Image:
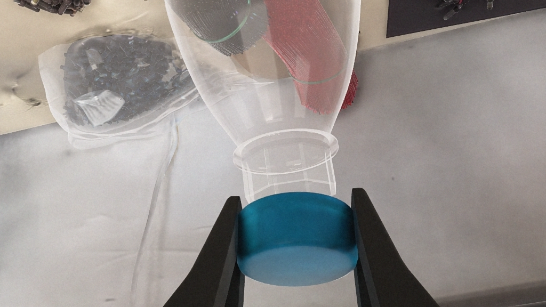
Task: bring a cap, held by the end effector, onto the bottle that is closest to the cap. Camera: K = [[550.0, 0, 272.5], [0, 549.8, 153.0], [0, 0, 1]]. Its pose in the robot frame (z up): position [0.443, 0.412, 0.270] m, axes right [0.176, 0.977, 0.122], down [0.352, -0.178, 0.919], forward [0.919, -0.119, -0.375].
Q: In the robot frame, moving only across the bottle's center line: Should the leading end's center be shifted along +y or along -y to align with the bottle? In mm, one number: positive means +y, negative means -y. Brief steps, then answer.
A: Move right ≈ -0.2 mm, along [0.10, 0.99, 0.00]
Move farther from the camera ≈ -0.1 mm, along [0.99, -0.10, 0.00]
y: -0.2 × 0.99 + -0.1 × -0.1 = -0.2 mm
Answer: -0.2
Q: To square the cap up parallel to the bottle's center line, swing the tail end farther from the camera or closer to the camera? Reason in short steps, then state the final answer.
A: Leading end at (295, 219)
10 mm back along its center line: (297, 252)
If it were straight, that would be at (300, 254)
The difference has a component of 1.4 px closer to the camera
At about 0.74 px/mm, that's 1.4 / 0.74 = 1.9 mm
Its tail end leans asin(1.9 / 10) = 11° that way, so its leading end points farther from the camera
Answer: farther
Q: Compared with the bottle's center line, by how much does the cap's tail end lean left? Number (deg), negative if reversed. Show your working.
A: Leading end at (295, 219)
10 mm back along its center line: (297, 252)
If it were straight, that would be at (300, 254)
The difference has a component of 3.3 px left
At about 3.69 px/mm, that's 3.3 / 3.69 = 0.9 mm
Its tail end leans asin(0.9 / 10) = 5° that way, so its leading end points right
Answer: 5
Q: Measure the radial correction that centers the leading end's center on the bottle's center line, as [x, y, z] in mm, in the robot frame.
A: [-0.1, -0.2, 0.0]
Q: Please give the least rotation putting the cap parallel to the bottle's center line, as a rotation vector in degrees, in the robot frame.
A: [-4, 12, 0]
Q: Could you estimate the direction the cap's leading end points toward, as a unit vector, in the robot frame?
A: [0.20, 0.07, -0.98]
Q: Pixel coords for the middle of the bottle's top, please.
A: (291, 195)
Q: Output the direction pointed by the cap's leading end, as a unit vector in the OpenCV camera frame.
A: [-0.02, -0.84, 0.54]
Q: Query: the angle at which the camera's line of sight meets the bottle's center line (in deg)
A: 73°
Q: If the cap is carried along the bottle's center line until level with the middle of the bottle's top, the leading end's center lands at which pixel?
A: (292, 195)
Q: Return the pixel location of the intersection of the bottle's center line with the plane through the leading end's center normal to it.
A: (295, 219)
